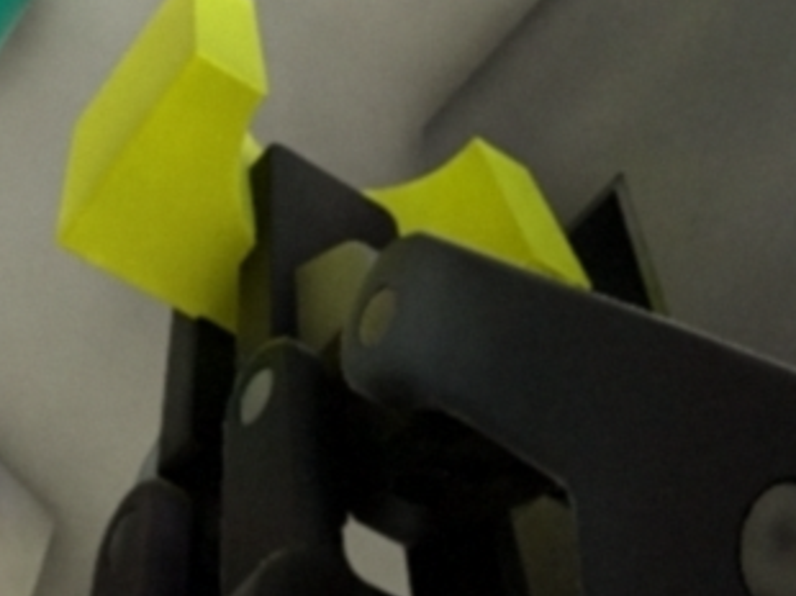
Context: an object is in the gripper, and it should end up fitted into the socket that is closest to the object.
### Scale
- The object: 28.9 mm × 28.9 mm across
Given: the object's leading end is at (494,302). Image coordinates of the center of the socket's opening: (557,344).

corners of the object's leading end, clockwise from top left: (525,167), (593,289), (457,461), (412,313)
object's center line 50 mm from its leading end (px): (197,129)
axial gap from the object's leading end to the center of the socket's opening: 7 mm
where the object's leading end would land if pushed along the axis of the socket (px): (530,327)
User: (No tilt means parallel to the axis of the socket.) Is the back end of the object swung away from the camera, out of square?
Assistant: No
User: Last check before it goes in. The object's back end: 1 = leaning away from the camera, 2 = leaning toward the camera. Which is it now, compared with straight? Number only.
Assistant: 2
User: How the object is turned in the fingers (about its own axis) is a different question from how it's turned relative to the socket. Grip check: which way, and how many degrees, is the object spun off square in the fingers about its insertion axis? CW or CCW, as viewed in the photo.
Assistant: CCW 8°
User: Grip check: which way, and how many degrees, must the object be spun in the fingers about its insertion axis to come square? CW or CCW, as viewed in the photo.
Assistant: CW 8°
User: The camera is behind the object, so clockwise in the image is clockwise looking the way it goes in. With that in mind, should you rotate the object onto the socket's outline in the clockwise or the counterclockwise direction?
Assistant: Rotate it in the clockwise direction.
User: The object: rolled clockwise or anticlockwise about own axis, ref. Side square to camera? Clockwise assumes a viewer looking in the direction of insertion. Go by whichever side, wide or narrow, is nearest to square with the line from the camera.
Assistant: clockwise
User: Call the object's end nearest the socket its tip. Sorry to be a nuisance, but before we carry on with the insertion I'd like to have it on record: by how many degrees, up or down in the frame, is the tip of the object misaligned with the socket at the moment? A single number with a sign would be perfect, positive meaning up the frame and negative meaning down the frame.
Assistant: +4°
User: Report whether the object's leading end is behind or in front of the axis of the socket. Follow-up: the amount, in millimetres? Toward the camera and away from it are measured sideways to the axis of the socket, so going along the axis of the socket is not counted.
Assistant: behind, 8 mm
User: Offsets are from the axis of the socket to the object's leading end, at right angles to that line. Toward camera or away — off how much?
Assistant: 8 mm away from the camera.
